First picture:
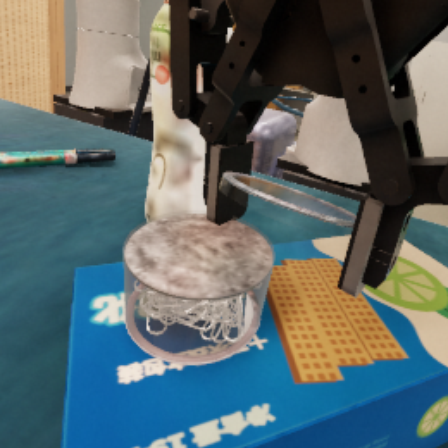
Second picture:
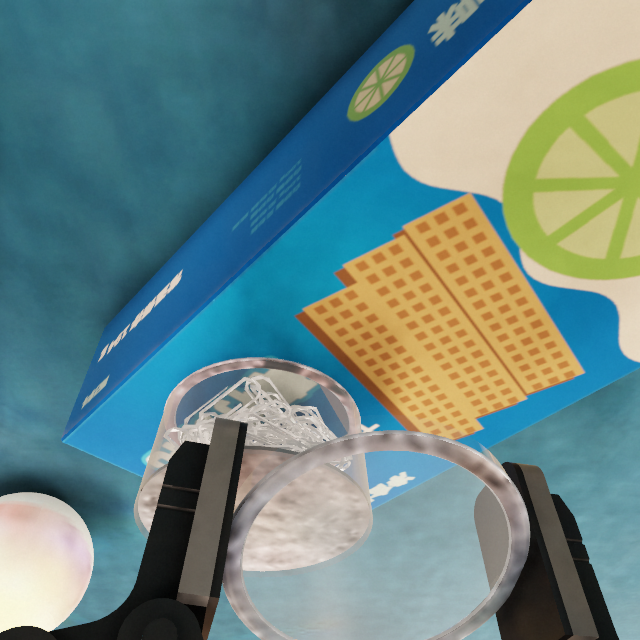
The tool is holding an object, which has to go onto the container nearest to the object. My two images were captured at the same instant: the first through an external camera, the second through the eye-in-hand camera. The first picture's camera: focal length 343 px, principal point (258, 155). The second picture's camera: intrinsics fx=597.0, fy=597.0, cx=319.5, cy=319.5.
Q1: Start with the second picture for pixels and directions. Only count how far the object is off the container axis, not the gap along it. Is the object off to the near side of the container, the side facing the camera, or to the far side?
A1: near

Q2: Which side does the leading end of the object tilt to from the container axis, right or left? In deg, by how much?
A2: left, 4°

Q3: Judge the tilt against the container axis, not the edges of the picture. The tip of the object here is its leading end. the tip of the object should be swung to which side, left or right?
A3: right

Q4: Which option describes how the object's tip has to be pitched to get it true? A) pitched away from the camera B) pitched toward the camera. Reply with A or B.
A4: B

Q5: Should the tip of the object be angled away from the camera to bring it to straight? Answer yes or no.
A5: no

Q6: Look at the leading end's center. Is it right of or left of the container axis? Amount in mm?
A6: right, 26 mm

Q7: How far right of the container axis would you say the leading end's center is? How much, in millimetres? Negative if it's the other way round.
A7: 26
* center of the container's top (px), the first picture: (201, 247)
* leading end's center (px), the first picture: (288, 210)
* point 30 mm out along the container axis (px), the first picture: (209, 177)
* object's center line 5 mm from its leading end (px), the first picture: (292, 198)
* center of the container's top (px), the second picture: (254, 518)
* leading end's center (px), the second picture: (372, 540)
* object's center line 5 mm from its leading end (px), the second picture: (376, 559)
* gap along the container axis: 17 mm
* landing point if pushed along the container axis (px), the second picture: (367, 469)
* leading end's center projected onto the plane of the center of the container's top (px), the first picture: (282, 246)

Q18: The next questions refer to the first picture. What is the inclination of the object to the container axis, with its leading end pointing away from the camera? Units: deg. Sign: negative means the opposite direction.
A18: -15
